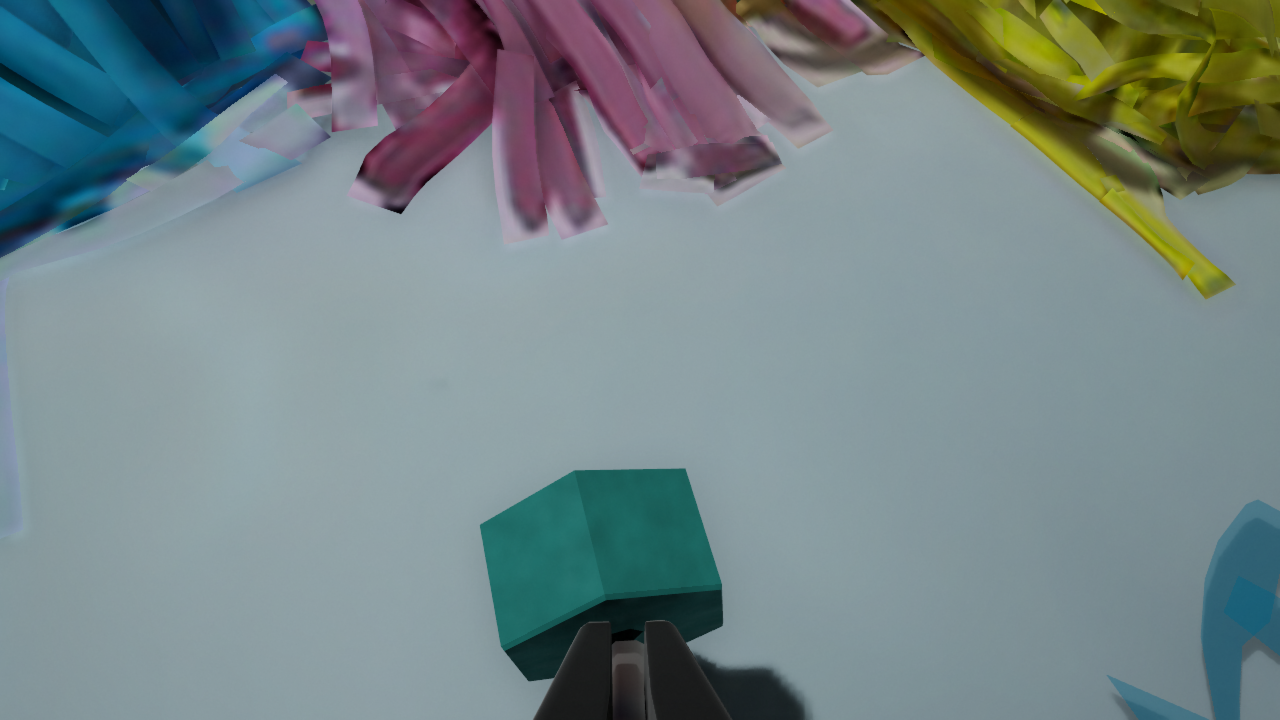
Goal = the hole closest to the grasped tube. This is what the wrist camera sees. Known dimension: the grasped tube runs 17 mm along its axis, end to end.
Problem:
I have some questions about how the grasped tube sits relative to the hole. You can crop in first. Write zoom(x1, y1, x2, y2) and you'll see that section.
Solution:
zoom(530, 540, 710, 720)
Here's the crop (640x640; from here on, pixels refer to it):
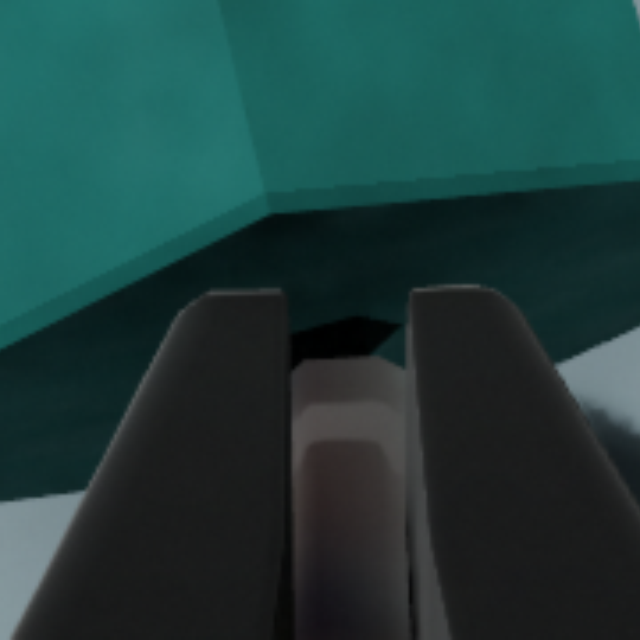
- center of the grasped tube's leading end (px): (348, 382)
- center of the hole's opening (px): (321, 347)
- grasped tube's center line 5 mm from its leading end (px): (349, 530)
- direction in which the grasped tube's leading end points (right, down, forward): [-0.02, -0.78, 0.62]
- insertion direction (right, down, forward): [-0.25, -0.81, 0.53]
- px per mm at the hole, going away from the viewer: 8.3
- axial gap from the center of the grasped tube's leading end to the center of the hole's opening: 2 mm
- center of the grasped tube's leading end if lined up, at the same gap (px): (336, 412)
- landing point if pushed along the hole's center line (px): (331, 316)
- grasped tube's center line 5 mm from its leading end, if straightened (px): (385, 529)
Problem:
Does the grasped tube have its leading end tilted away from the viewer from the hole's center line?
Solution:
yes
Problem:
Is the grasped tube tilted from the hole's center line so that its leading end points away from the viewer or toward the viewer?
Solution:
away
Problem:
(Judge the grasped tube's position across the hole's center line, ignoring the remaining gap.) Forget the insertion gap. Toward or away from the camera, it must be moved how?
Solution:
Away from the camera
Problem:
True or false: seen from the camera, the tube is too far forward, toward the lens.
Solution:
True
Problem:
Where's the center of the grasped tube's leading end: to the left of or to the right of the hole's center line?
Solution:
right
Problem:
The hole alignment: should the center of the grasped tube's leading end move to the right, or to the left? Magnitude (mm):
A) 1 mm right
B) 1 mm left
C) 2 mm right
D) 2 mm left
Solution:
B
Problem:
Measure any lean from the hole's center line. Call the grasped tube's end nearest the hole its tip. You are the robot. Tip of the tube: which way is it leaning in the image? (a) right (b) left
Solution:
a
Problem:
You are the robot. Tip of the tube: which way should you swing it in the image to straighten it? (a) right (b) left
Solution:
b
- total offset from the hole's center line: 3 mm
